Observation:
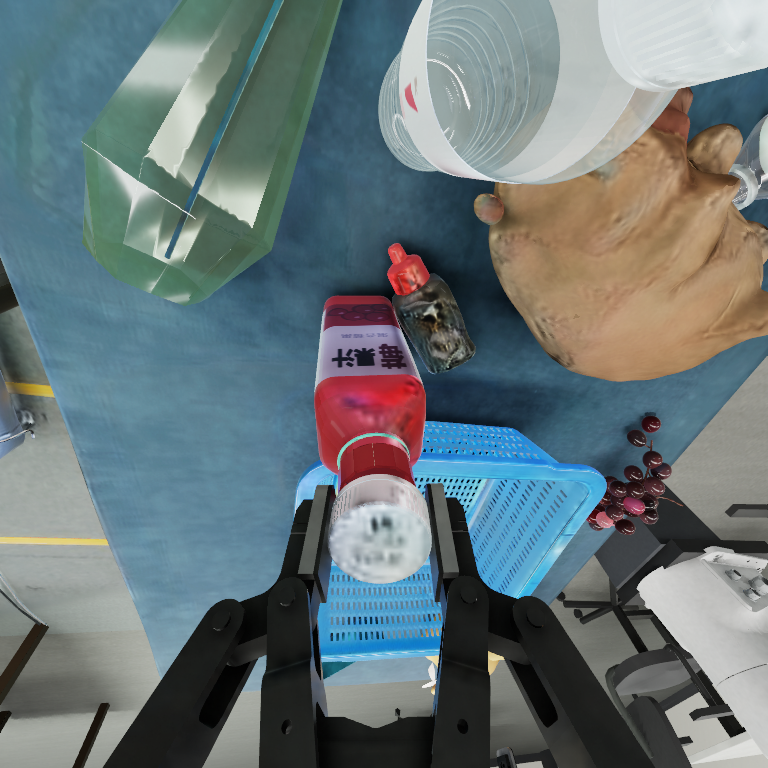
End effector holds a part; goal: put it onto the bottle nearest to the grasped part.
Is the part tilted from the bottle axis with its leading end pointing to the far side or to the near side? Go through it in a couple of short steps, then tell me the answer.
Leading end at (380,514)
10 mm back along its center line: (379,532)
If it were straight, that would be at (382,536)
The difference has a component of 3.6 px to the near side
At about 1.52 px/mm, that's 3.6 / 1.52 = 2.4 mm
Its rear end leans asin(2.4 / 10) = 14° that way, so its leading end points to the far side
Answer: Far side
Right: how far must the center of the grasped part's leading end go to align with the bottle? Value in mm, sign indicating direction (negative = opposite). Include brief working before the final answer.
Leading end at (380,514), bottle at (377,492)
Gap along the axis ≈ 9.5 mm
Pushed straight on, it lands at (377,496)
Its miss has a component of 0.1 px right
Scale that way ≈ 2.29 px/mm
Offset = 0.1 / 2.29 = 0.0 mm
Answer: 0.0
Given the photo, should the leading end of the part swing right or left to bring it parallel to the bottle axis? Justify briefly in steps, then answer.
Leading end at (380,514)
10 mm back along its center line: (379,532)
If it were straight, that would be at (382,536)
The difference has a component of 2.2 px left
At about 2.57 px/mm, that's 2.2 / 2.57 = 0.9 mm
Its rear end leans asin(0.9 / 10) = 5° that way, so its leading end points right
Answer: Left
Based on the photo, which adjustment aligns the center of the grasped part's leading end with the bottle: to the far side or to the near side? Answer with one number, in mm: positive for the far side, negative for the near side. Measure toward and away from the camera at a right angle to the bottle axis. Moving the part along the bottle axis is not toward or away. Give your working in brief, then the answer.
Leading end at (380,514), bottle at (377,492)
Gap along the axis ≈ 9.5 mm
Pushed straight on, it lands at (377,496)
Its miss has a component of 3.4 px to the far side
Scale that way ≈ 1.51 px/mm
Offset = 3.4 / 1.51 = 2.3 mm
Answer: -2.3
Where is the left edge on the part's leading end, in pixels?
(332,518)
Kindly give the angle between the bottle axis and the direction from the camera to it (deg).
51 deg
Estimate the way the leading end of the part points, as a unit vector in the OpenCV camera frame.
[0.00, -0.34, 0.94]
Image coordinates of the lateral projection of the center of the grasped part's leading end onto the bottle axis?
(379,511)
